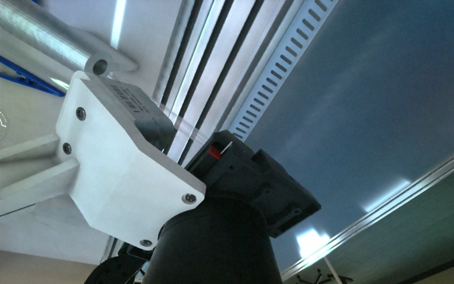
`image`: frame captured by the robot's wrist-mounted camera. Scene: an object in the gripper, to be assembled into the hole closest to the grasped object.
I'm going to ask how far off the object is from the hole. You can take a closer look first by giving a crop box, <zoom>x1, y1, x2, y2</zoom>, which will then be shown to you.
<zoom>60, 30, 160, 130</zoom>
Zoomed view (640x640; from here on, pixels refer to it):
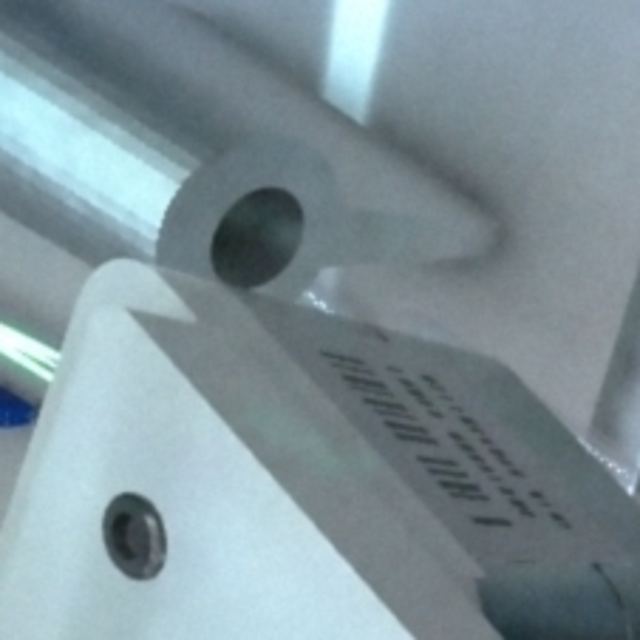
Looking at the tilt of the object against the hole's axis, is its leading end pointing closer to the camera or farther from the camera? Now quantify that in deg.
0°
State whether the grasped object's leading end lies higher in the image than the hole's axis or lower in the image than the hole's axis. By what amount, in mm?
lower, 2.1 mm
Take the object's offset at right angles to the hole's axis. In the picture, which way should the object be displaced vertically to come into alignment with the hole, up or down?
Up
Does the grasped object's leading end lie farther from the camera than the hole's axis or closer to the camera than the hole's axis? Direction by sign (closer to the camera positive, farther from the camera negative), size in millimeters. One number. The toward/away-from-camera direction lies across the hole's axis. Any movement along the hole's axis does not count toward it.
2.2
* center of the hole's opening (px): (259, 239)
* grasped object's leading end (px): (394, 342)
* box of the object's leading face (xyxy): [356, 302, 429, 381]
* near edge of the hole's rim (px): (222, 215)
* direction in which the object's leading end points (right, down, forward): [-0.76, -0.56, -0.31]
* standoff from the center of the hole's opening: 20.4 mm
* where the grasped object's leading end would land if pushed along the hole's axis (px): (241, 245)
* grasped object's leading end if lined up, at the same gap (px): (409, 334)
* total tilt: 3°
